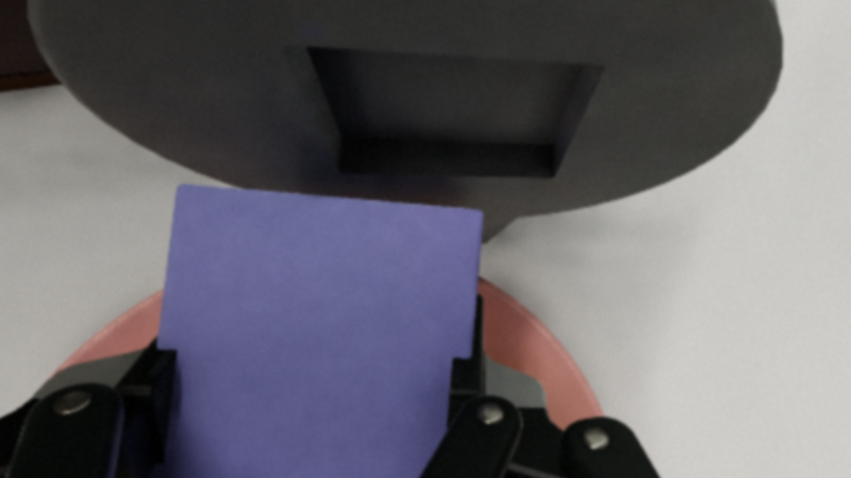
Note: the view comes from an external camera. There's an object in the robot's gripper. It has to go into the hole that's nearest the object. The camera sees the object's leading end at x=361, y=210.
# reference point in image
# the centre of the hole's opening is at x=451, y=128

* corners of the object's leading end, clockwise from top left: x=174, y=182, x=484, y=209, x=476, y=227, x=273, y=210
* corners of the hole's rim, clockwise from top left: x=280, y=44, x=606, y=64, x=553, y=178, x=339, y=173
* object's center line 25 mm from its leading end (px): x=351, y=310
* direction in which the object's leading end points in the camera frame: [0.07, -0.99, 0.08]
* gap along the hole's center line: 15 mm
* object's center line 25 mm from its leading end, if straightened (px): x=356, y=309
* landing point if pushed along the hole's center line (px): x=363, y=154
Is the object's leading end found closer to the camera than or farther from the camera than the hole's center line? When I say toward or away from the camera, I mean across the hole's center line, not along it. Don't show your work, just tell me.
farther
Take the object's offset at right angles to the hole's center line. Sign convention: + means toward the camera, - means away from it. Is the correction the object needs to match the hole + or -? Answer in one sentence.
The correction is +.
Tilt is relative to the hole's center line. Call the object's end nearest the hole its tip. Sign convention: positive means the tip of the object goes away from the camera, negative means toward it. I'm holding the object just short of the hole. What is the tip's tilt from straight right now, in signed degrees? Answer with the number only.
-14
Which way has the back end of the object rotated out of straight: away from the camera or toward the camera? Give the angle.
Away from the camera, 14°
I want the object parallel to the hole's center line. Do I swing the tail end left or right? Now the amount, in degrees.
4° right
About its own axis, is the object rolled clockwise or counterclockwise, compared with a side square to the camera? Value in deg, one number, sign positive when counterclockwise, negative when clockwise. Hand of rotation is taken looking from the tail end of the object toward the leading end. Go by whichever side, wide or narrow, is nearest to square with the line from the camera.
+10
